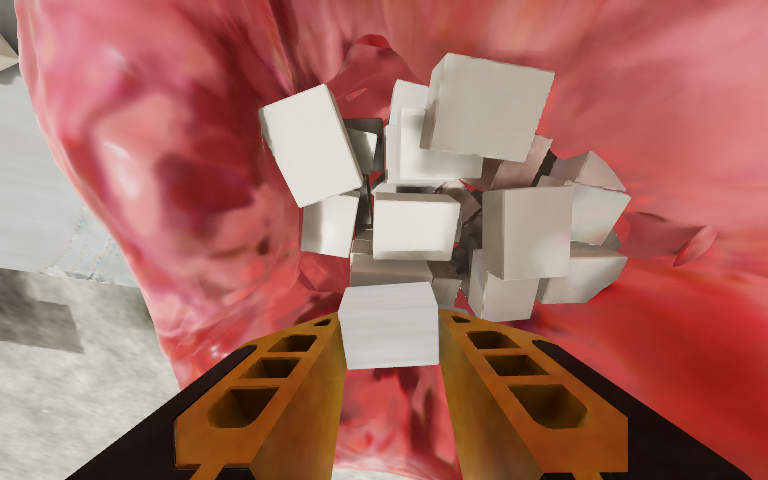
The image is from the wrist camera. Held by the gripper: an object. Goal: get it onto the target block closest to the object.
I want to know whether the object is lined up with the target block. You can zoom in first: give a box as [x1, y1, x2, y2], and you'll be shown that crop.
[320, 220, 470, 370]
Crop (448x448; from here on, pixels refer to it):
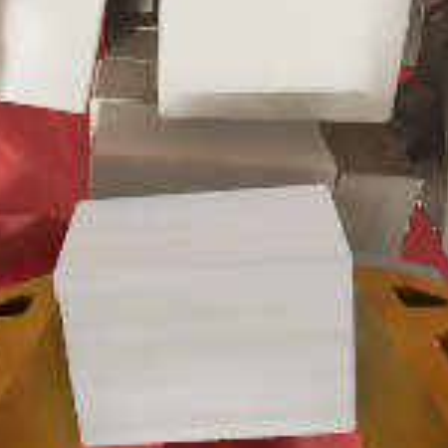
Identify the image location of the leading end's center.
(208, 271)
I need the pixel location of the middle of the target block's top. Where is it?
(207, 239)
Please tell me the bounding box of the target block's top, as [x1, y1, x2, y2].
[84, 154, 340, 313]
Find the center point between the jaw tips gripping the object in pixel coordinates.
(210, 300)
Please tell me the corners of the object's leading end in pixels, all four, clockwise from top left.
(76, 199), (327, 181), (331, 339), (101, 353)
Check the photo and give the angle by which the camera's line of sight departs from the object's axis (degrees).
36°
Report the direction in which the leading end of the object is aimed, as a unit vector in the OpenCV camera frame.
[0.02, -0.32, 0.95]
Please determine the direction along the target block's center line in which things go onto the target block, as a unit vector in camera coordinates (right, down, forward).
[-0.06, -0.39, 0.92]
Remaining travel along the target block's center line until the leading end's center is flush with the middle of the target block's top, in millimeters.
2.5 mm
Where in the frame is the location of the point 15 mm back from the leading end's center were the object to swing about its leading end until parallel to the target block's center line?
(217, 351)
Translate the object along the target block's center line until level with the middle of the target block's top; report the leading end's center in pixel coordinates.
(207, 260)
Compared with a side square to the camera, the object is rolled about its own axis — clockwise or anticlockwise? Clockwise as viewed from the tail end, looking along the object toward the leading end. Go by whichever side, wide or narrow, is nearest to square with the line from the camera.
anticlockwise
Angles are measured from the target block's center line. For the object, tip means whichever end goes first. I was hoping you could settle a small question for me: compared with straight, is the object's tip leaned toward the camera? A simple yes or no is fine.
No
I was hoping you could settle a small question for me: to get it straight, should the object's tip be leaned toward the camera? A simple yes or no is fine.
Yes
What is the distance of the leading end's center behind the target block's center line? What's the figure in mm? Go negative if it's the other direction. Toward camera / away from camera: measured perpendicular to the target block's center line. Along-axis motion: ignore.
3.9
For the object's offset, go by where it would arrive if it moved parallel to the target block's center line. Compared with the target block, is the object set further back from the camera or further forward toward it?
Further back
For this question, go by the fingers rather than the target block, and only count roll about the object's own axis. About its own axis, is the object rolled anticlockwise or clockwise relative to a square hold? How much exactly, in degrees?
anticlockwise, 2°
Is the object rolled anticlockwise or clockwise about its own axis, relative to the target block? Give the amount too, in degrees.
anticlockwise, 10°
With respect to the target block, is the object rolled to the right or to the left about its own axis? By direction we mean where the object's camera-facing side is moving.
left
